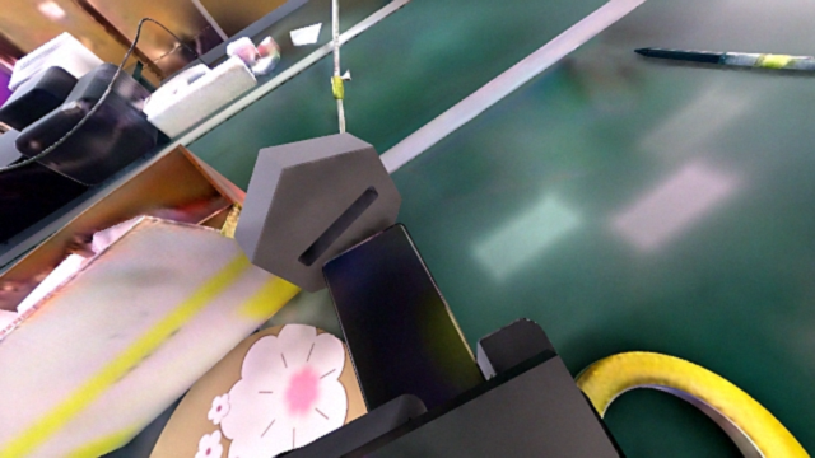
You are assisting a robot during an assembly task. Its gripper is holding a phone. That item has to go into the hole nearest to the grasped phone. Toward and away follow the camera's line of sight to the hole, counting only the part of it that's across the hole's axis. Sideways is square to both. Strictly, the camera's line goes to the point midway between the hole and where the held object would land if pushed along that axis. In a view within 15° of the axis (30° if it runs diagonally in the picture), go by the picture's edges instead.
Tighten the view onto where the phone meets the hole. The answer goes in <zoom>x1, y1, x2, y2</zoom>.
<zoom>210, 70, 530, 390</zoom>
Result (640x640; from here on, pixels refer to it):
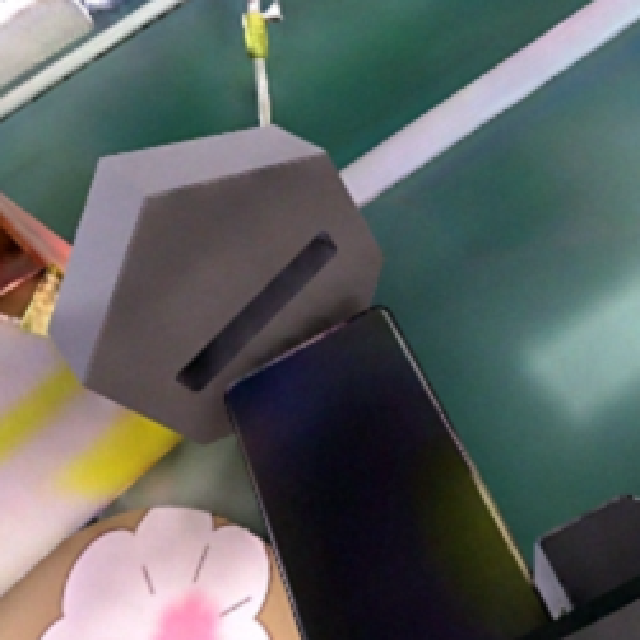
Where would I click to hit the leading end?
(305, 347)
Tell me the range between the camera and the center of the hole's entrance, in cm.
20.2 cm
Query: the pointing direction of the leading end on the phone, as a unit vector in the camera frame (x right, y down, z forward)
[-0.42, -0.78, 0.47]
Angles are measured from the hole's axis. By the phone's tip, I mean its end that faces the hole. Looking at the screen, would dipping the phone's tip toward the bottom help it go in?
Yes
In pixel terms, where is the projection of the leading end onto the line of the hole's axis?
(279, 326)
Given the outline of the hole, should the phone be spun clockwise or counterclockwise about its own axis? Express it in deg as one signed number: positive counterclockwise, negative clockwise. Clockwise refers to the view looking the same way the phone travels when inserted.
0
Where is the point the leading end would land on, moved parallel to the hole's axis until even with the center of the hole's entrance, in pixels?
(288, 332)
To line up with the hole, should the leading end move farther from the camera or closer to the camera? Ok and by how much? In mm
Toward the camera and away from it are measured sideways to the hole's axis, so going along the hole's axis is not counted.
18.9 mm closer
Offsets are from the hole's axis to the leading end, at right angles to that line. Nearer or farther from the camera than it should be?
farther
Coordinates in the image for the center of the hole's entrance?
(261, 310)
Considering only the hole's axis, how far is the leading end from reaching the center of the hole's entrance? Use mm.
11.7 mm
